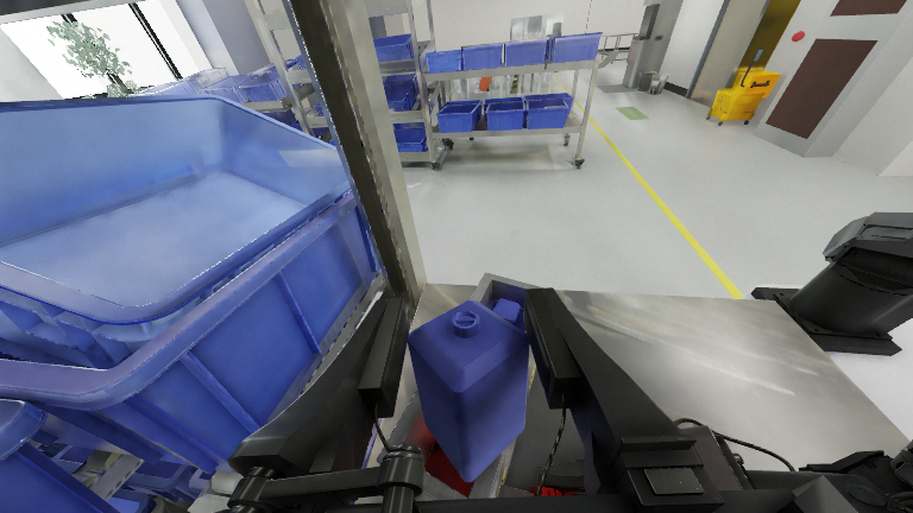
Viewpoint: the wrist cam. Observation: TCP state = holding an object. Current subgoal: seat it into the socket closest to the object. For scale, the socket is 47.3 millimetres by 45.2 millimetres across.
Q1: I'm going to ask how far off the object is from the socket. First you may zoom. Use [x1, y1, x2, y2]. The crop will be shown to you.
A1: [350, 203, 660, 513]
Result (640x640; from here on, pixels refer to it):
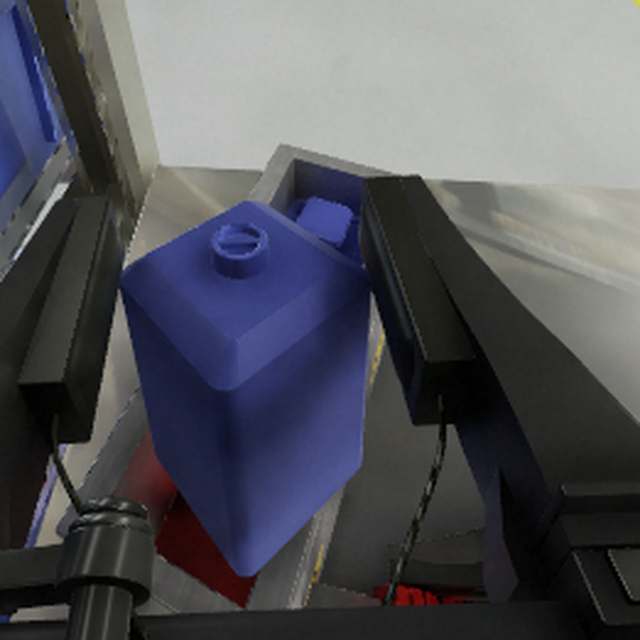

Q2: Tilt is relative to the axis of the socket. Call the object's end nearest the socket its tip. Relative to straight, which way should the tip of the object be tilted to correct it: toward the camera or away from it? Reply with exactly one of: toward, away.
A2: away

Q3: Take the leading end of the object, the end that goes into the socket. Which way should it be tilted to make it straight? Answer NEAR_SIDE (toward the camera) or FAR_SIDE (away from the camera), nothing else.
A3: FAR_SIDE

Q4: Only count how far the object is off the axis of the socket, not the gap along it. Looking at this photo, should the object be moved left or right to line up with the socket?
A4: It should be moved left.

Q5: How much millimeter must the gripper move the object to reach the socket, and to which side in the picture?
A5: 14.3 mm to the left

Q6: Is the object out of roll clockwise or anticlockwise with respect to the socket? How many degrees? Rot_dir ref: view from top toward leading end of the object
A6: 24.8° clockwise

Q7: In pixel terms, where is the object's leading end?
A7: (256, 454)

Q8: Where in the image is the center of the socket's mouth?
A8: (208, 470)

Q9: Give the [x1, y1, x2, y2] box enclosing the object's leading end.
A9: [150, 361, 367, 586]

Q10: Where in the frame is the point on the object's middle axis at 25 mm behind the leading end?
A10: (251, 397)

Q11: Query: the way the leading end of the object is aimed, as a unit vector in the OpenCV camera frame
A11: [0.08, 0.89, 0.45]

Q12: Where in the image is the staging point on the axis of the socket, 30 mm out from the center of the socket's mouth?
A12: (197, 429)

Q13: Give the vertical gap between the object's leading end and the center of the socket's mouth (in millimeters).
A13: 9.6

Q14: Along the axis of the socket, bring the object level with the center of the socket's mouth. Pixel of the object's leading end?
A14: (257, 467)

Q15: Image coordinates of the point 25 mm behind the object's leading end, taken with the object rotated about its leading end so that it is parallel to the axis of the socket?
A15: (251, 418)

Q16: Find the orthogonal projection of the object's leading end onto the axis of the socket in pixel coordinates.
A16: (205, 458)
